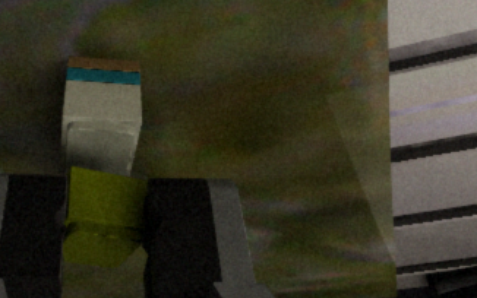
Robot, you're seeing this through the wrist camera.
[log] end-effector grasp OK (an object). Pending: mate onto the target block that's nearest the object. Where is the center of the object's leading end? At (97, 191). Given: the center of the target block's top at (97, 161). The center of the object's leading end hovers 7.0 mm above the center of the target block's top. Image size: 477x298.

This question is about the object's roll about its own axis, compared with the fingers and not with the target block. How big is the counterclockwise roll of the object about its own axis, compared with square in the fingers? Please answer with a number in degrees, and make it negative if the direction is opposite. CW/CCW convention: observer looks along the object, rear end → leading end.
-17
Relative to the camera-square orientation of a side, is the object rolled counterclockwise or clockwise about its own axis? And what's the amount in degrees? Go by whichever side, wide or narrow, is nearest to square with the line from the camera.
clockwise, 19°
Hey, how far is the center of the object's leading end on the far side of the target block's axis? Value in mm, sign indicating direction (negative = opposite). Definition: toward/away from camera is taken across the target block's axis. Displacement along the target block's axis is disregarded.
-0.2
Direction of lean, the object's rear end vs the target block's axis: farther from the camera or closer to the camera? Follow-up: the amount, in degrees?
farther, 2°
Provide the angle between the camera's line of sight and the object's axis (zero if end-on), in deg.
63°
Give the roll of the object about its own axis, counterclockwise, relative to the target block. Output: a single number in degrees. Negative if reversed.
-15
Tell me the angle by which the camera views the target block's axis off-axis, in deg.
58°
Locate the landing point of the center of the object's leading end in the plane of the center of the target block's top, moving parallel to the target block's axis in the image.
(98, 160)
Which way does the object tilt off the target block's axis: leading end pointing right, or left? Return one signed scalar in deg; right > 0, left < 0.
-1
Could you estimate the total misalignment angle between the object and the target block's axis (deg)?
2°
